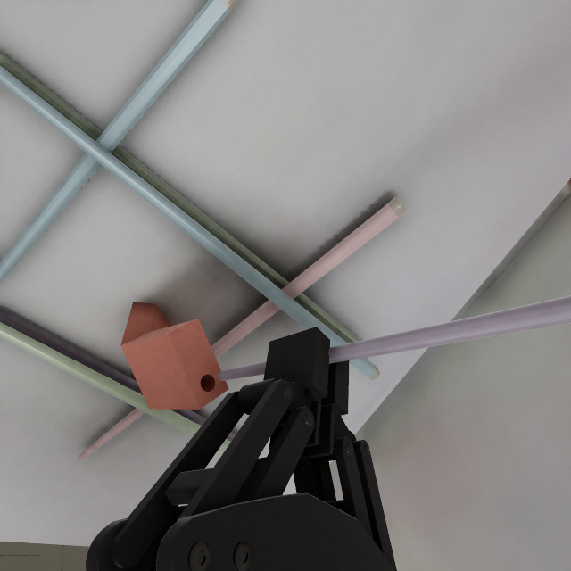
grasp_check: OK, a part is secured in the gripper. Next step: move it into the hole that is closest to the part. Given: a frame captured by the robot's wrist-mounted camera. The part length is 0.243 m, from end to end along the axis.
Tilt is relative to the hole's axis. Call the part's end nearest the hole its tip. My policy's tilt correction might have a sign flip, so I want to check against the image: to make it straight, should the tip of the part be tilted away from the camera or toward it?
The tip should be tilted away from the camera.
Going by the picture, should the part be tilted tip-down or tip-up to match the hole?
tip-up
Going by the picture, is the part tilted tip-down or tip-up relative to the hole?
tip-down
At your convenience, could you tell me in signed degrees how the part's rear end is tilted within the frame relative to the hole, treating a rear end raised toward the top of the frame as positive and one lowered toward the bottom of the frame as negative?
+4°
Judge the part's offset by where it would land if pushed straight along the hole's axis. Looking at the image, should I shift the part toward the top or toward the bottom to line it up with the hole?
Shift it toward the bottom of the image.
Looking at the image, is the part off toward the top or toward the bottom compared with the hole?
It's off toward the top of the image.
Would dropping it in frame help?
Yes
